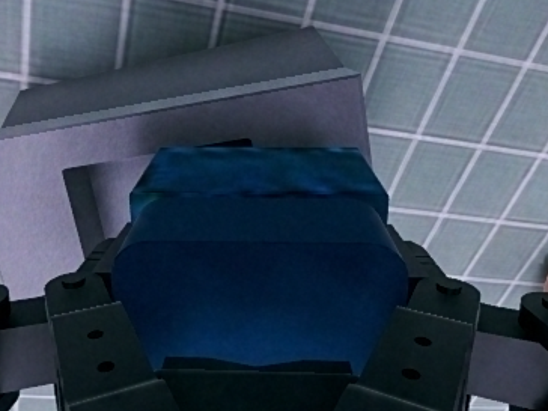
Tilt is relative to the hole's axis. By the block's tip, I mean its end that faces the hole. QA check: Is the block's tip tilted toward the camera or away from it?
The tip is tilted 4° toward the camera.
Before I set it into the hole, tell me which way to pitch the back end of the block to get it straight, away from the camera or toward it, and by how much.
Toward the camera by 4°
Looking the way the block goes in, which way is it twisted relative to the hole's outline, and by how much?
Clockwise, 9°
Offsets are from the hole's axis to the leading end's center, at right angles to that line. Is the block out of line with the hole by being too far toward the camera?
Yes
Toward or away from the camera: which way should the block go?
Away from the camera
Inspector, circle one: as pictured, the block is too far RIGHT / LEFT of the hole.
Right
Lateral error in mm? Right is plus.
27.2 mm
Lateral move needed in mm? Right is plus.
-27.2 mm
